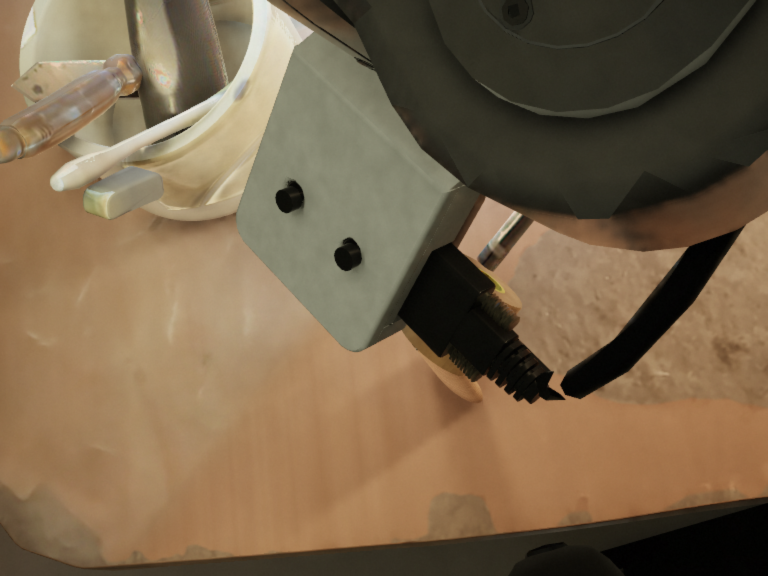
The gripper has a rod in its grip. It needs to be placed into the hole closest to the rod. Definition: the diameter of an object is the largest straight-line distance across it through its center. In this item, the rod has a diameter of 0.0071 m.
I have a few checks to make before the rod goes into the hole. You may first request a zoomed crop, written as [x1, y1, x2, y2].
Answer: [440, 220, 540, 320]
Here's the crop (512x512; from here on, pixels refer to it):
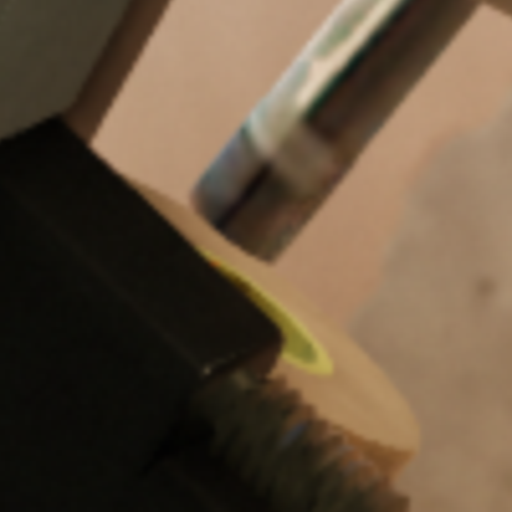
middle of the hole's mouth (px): (248, 305)
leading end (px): (232, 227)
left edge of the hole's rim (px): (179, 251)
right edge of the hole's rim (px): (316, 360)
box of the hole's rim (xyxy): [178, 249, 317, 362]
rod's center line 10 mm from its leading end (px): (329, 105)
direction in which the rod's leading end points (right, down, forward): [-0.58, 0.75, 0.31]
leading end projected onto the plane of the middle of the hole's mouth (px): (196, 271)
